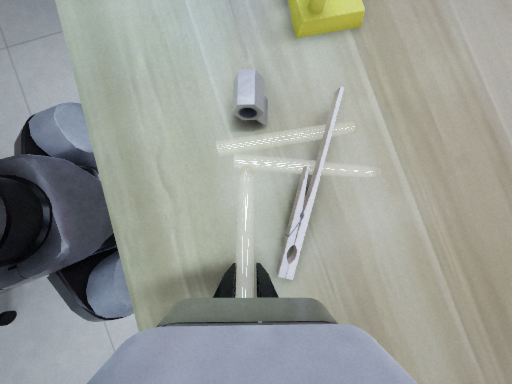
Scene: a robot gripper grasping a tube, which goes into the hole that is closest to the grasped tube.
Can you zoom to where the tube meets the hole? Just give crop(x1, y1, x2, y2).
crop(140, 70, 310, 240)
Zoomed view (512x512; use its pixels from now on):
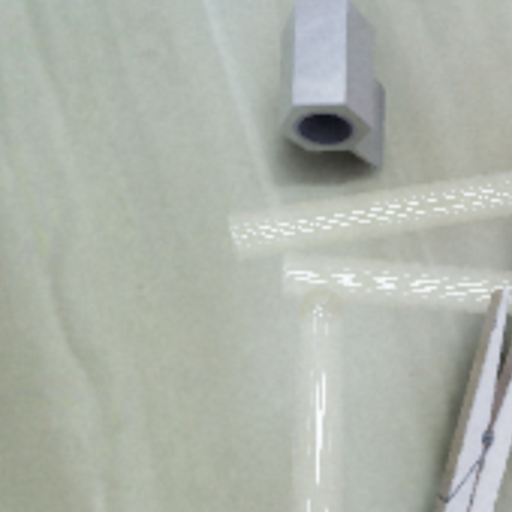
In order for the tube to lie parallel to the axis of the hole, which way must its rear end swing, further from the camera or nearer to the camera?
further
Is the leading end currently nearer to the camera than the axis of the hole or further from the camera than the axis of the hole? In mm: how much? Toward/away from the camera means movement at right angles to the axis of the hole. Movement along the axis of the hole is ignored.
2 mm further
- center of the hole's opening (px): [325, 129]
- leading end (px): [322, 289]
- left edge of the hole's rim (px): [298, 128]
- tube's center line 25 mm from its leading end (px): [320, 371]
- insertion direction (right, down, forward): [0.02, -1.00, 0.09]
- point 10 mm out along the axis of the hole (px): [324, 161]
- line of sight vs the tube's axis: 70°
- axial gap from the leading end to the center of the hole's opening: 48 mm
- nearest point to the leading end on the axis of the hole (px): [320, 287]
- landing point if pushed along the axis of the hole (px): [326, 133]
